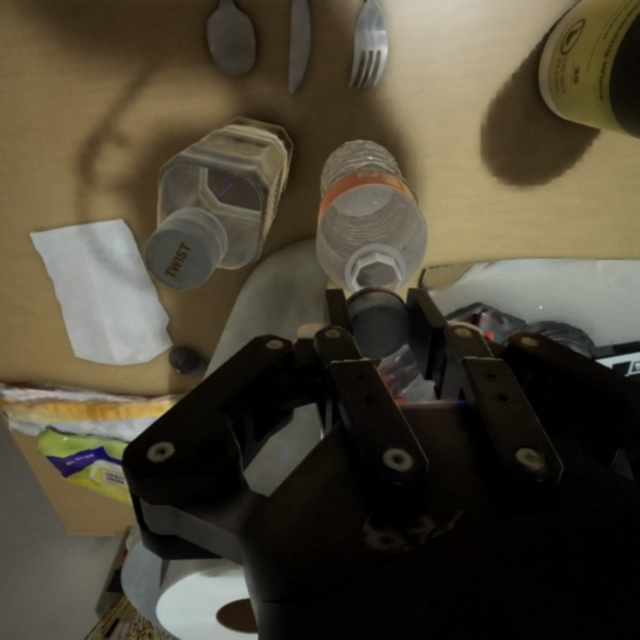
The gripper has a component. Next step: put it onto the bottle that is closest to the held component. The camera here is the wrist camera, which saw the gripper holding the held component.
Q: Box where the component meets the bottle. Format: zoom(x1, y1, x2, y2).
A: zoom(290, 240, 430, 380)
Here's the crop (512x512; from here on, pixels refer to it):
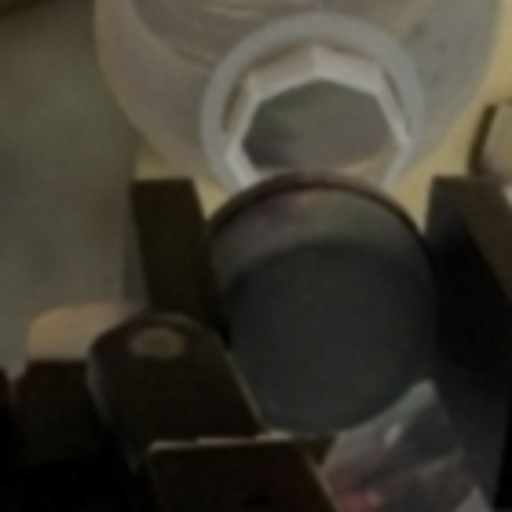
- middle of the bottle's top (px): (317, 151)
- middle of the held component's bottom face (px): (304, 291)
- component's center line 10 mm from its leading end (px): (319, 333)
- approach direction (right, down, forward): [0.03, -0.54, 0.84]
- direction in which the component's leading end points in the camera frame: [-0.05, -0.46, 0.88]
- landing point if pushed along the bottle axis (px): (284, 151)
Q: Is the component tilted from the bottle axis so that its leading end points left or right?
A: left
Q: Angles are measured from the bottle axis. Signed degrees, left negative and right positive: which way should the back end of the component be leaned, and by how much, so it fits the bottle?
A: -6°
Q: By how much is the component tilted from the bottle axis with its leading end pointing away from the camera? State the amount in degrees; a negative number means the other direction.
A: +4
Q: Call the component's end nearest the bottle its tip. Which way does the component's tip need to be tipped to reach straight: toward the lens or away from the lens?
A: Toward the lens, by 4°.
